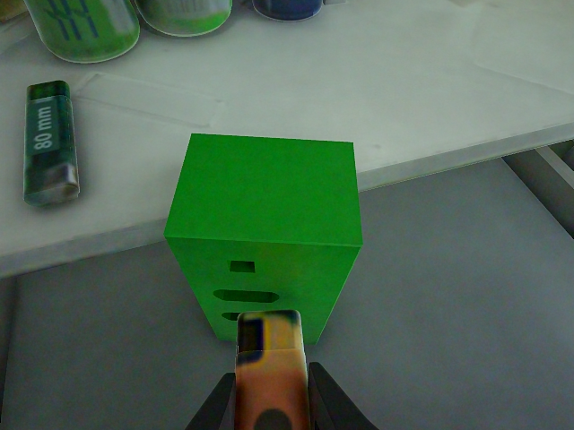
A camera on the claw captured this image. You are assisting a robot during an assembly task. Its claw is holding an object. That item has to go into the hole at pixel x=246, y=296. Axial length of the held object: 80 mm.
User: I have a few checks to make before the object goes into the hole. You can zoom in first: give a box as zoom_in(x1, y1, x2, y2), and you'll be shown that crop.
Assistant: zoom_in(190, 220, 400, 430)
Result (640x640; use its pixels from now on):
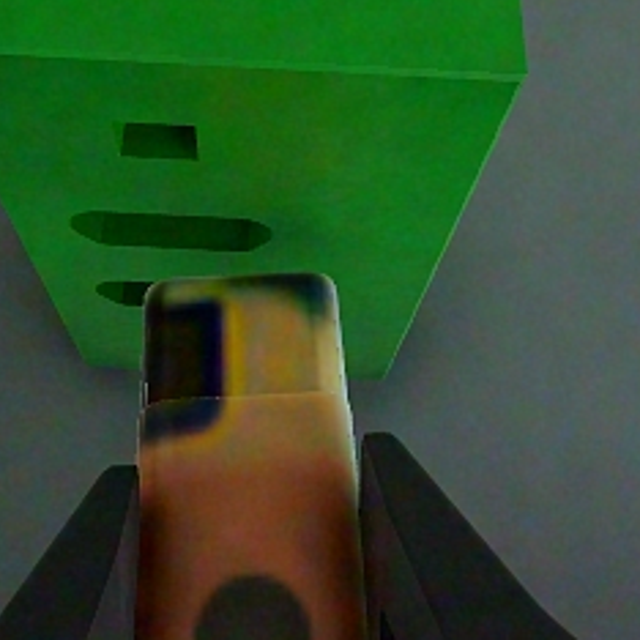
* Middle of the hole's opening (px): [171, 232]
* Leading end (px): [240, 289]
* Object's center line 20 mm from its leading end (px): [246, 467]
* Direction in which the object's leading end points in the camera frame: [-0.07, -0.72, 0.69]
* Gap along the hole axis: 0.72 cm
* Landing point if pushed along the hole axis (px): [244, 230]
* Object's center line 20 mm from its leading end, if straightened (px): [227, 476]
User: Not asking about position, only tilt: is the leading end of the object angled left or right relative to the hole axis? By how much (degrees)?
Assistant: 5° left
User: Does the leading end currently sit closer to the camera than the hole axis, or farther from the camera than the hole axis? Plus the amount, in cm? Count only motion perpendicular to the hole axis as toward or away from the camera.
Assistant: 0.24 cm closer
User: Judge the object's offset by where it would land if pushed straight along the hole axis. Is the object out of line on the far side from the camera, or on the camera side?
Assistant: On the camera side, 2.4 mm.
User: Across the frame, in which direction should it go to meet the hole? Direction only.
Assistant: left
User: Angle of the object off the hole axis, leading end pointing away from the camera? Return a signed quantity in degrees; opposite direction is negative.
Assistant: 11
